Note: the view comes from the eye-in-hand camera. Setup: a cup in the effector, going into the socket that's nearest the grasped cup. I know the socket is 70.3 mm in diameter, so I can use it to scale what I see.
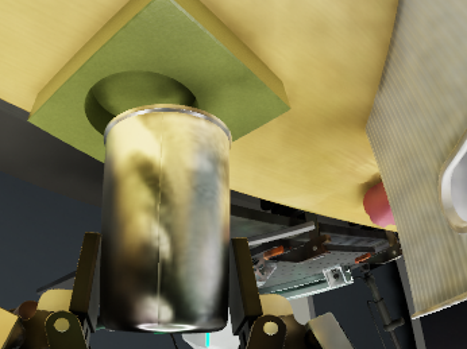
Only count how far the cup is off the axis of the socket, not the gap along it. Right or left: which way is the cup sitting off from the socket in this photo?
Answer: right

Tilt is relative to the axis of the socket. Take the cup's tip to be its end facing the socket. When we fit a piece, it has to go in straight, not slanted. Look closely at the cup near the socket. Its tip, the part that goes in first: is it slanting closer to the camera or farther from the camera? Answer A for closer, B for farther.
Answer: A

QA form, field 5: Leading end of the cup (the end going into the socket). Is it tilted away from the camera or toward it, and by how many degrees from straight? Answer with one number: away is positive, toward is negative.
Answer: -4°

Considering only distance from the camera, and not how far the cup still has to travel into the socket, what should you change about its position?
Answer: Move it farther from the camera

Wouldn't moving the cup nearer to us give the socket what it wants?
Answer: No
